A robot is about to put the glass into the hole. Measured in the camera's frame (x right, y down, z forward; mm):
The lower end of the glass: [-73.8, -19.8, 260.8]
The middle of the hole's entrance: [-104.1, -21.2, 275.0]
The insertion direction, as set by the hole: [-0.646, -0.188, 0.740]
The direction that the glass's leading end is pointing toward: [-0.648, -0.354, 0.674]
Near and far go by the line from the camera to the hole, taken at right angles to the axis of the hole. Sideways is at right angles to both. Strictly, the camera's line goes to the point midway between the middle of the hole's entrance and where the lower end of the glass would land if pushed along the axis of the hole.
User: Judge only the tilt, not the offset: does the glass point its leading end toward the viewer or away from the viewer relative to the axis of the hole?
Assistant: toward
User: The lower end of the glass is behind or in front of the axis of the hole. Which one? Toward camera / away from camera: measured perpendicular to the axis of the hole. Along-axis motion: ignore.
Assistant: behind
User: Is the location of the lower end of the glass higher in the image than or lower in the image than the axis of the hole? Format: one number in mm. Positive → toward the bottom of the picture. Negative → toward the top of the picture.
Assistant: -8
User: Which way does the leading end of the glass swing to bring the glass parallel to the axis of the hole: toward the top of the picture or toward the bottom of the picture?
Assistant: down
